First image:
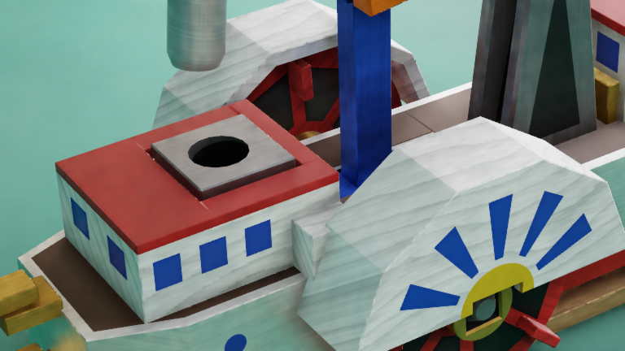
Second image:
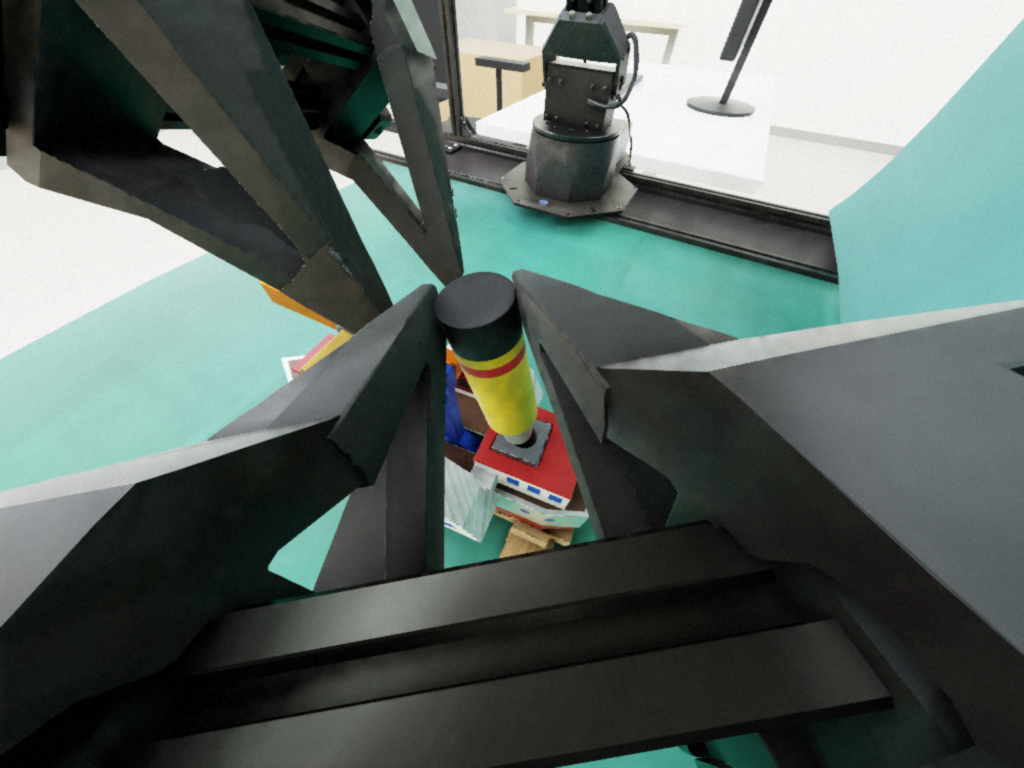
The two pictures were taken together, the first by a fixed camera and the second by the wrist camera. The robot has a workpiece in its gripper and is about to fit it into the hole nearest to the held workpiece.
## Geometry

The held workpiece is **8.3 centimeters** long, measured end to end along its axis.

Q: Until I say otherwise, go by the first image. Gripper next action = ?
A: Tilt the workpiece's tail end 6° to the left and 9° nearer to the camera, pivoting on its lower end. Shift the workpiece 3.8 mm to the right and 8.5 mm nearer to the camera. Then guide it straight in.
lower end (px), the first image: (195, 63)
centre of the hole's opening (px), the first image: (218, 151)
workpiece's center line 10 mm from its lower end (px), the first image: (196, 23)
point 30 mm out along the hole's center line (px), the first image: (210, 40)
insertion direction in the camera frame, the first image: [0.04, 0.85, 0.53]
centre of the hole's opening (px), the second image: (523, 435)
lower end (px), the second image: (518, 433)
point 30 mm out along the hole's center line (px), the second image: (527, 407)
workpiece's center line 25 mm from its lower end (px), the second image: (510, 407)
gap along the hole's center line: 19.8 mm
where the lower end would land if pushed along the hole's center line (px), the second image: (516, 450)
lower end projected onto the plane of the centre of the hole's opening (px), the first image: (201, 134)

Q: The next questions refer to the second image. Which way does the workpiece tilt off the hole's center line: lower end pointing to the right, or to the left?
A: right
